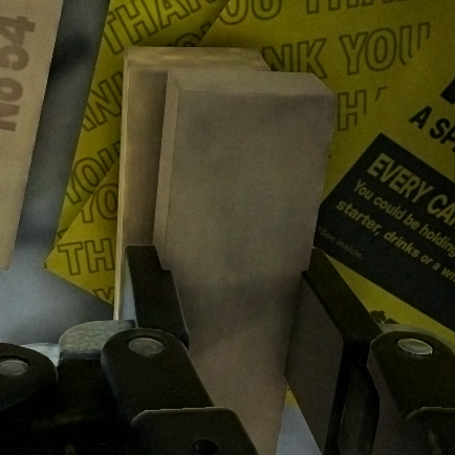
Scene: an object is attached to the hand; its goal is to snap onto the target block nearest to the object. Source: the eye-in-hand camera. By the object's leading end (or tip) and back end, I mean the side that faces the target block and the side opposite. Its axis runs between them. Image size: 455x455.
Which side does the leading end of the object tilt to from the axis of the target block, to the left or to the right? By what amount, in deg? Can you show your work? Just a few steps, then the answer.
Leading end at [216, 267]
10 mm back along its center line: [226, 292]
If it were straight, that would be at [225, 295]
The difference has a component of 1.4 px to the right
At about 5.67 px/mm, that's 1.4 / 5.67 = 0.2 mm
Its back end leans asin(0.2 / 10) = 1° that way, so its leading end points to the left
Final answer: left, 1°
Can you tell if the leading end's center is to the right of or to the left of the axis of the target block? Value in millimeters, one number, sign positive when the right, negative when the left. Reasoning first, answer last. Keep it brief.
Leading end at [216, 267], target block at [186, 259]
Gap along the axis ≈ 5.9 mm
Pushed straight on, it lands at [211, 252]
Its miss has a component of 26.6 px to the right
Scale that way ≈ 5.2 px/mm
Offset = 26.6 / 5.2 = 5.1 mm
Final answer: 5.1
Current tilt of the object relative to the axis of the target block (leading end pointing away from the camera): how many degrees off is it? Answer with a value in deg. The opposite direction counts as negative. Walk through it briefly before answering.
Leading end at [216, 267]
10 mm back along its center line: [226, 292]
If it were straight, that would be at [225, 295]
The difference has a component of 1.8 px nearer to the camera
At about 4.74 px/mm, that's 1.8 / 4.74 = 0.4 mm
Its back end leans asin(0.4 / 10) = 2° that way, so its leading end points further from the camera
Final answer: 2
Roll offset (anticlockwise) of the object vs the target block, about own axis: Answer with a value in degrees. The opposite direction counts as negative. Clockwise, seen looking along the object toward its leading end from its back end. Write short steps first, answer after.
Across its leading end, its midline runs from [149, 265] to [282, 268]
Matched to the target block, that would run from [149, 267] to [283, 266]
So it's rolled about 2° clockwise
Final answer: -2
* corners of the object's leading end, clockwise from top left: [167, 66], [314, 72], [256, 431], [135, 429]
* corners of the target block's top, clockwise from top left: [127, 67], [275, 69], [233, 414], [113, 415]
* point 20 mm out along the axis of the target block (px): [201, 315]
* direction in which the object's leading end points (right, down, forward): [-0.05, -0.44, 0.90]
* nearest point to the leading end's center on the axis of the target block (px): [190, 274]
